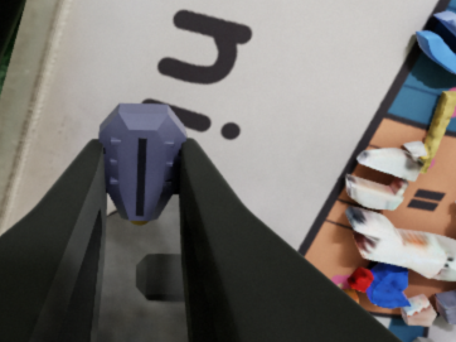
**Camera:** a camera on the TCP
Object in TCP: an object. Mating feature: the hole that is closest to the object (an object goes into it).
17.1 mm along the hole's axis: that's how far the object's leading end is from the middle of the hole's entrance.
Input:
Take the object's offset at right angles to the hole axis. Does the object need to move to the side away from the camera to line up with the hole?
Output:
Yes
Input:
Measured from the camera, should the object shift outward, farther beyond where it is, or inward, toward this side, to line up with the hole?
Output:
Outward
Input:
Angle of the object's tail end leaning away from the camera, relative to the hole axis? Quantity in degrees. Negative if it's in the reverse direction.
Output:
-3
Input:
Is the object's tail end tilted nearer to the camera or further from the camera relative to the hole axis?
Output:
Nearer
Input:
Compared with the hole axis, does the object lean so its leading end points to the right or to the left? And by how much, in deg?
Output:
0°
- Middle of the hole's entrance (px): [182, 276]
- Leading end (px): [139, 218]
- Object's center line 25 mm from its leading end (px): [142, 123]
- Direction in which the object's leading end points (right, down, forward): [-0.04, 0.89, 0.45]
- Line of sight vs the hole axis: 46°
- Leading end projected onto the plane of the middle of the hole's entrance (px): [137, 276]
